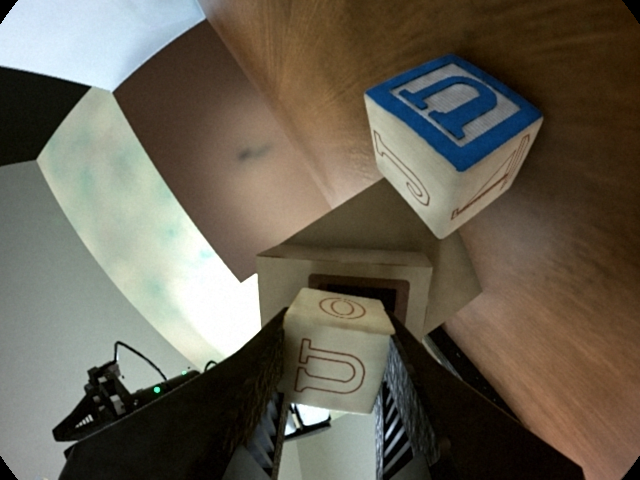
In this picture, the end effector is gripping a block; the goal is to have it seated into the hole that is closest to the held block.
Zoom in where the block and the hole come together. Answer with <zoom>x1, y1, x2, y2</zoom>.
<zoom>200, 240, 400, 440</zoom>
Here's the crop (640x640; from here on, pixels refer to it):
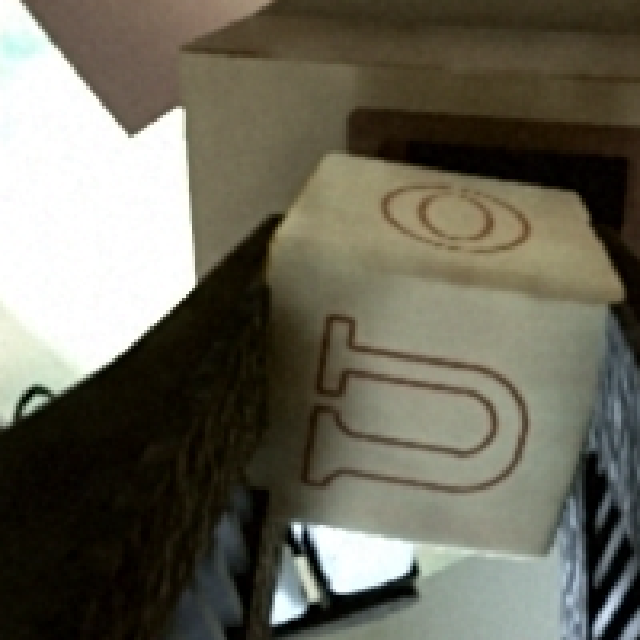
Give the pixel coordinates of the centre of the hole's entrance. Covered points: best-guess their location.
[498, 266]
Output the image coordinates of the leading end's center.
[431, 289]
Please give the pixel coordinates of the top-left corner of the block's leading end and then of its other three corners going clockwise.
[325, 147], [582, 190], [529, 413], [291, 373]
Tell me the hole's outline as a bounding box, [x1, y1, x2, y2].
[375, 137, 638, 380]
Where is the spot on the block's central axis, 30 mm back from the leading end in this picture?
[420, 421]
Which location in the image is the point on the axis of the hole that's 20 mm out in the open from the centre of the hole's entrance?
[474, 351]
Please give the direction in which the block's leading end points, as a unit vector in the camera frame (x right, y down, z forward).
[0.09, -0.06, 0.99]
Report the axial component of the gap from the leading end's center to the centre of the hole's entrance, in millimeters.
7 mm
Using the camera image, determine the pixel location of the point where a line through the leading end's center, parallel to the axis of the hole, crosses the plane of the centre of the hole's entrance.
[443, 263]
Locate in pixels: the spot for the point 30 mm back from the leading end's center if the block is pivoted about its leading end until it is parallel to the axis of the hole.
[364, 443]
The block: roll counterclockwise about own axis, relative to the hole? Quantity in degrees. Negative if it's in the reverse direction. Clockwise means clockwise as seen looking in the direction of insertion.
-7.6
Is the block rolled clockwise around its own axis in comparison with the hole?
Yes
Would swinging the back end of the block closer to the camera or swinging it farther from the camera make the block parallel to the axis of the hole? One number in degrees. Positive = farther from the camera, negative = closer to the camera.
8.0
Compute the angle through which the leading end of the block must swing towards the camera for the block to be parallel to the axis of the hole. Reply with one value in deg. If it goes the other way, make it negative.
8.0
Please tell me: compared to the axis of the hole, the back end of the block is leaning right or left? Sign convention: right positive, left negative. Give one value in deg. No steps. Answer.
7.4
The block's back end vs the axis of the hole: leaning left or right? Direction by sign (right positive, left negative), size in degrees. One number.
7.4
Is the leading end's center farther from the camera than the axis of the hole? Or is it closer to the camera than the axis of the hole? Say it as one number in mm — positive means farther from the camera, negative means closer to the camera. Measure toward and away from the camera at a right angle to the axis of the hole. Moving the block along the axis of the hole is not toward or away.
2
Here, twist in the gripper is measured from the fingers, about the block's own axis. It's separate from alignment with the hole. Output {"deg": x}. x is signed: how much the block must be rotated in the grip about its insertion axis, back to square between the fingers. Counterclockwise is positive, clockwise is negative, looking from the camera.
{"deg": 7.4}
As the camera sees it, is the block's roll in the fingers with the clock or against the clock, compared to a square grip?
with the clock
